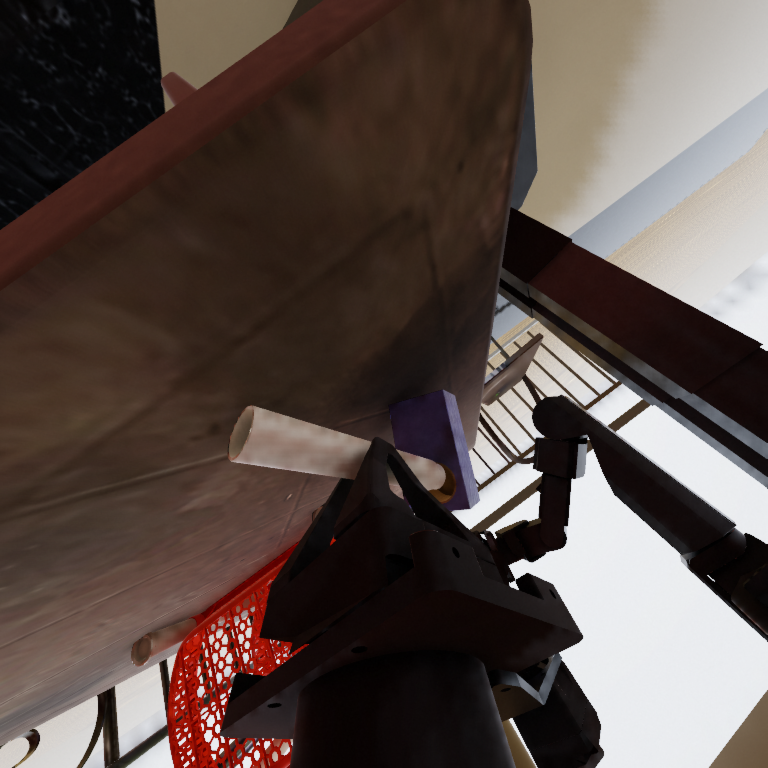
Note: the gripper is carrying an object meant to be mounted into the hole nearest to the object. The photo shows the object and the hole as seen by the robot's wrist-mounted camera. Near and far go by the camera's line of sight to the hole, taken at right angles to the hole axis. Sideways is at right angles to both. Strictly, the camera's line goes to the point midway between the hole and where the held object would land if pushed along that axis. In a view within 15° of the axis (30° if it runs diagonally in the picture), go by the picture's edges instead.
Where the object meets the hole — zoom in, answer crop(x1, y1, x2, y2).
crop(370, 420, 490, 540)
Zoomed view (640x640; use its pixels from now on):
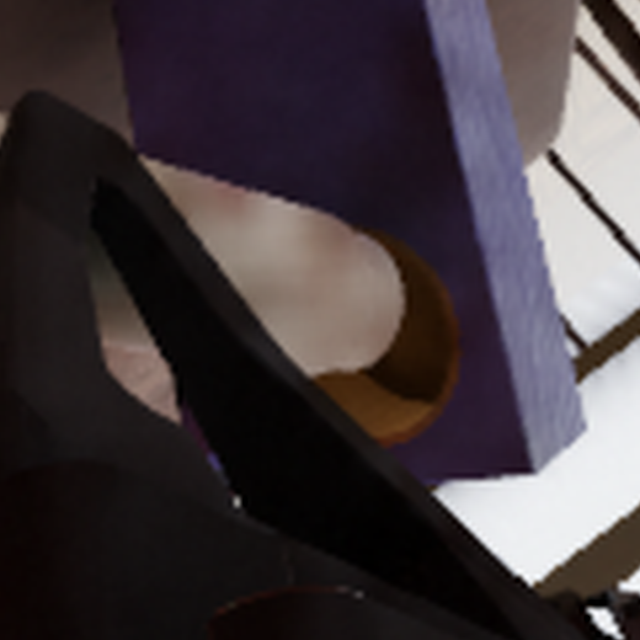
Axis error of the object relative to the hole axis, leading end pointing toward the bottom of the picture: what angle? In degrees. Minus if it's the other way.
+16
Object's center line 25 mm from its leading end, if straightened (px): [284, 321]
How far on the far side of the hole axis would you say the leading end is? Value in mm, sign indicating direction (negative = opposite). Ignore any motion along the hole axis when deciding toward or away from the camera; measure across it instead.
-2.4
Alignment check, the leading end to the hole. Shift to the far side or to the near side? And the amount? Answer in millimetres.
2.4 mm to the far side
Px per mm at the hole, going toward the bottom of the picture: 7.4
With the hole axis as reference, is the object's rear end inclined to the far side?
Yes
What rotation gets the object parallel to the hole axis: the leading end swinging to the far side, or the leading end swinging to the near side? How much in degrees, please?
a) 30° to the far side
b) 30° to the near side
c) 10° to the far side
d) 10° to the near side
c
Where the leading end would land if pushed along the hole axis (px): [359, 298]
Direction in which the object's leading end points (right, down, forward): [0.69, 0.35, 0.64]
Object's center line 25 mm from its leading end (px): [244, 277]
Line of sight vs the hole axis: 21°
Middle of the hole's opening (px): [356, 334]
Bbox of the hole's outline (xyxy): [267, 235, 451, 437]
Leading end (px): [349, 301]
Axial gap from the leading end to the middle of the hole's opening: 4.3 mm
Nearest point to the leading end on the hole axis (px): [346, 338]
